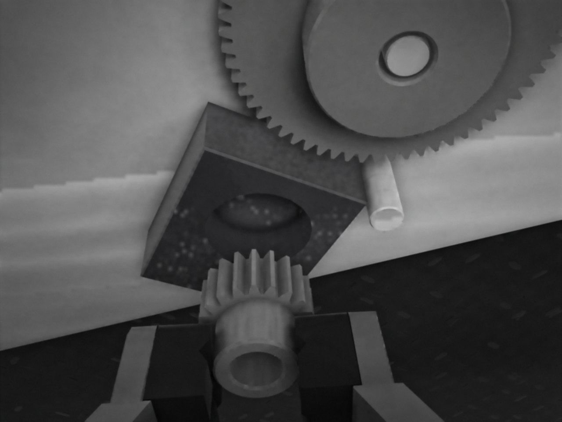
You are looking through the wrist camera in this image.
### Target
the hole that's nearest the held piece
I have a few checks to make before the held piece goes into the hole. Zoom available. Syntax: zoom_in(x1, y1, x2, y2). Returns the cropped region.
zoom_in(90, 142, 370, 422)
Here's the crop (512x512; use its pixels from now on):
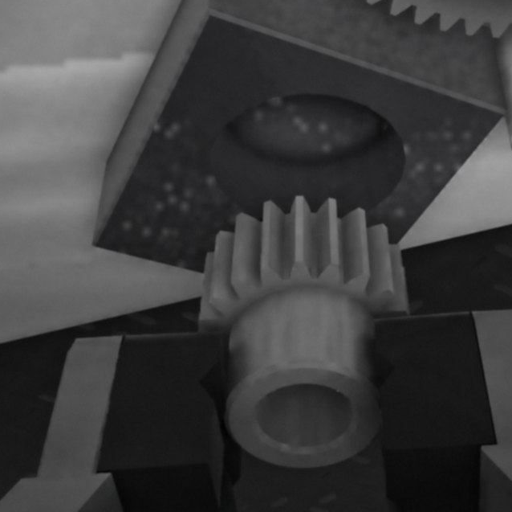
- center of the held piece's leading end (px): (304,274)
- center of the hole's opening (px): (308,163)
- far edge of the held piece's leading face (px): (305,344)
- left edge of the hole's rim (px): (210,164)
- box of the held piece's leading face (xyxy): [204, 195, 404, 344]
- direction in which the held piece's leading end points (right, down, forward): [-0.04, -0.57, 0.82]
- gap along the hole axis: 16.7 mm
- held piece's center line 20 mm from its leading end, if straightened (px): (305,437)
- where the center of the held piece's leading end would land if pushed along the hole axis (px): (304,164)

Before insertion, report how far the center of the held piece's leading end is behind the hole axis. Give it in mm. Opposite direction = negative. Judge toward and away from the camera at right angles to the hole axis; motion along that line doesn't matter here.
0.1

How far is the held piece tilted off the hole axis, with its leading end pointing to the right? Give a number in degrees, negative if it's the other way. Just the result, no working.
0.2

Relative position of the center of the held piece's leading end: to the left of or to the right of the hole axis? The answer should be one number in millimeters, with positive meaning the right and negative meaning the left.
-0.6

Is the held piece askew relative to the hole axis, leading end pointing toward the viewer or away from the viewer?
away

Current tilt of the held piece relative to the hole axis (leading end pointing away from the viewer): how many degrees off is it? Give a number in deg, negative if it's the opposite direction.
11.1
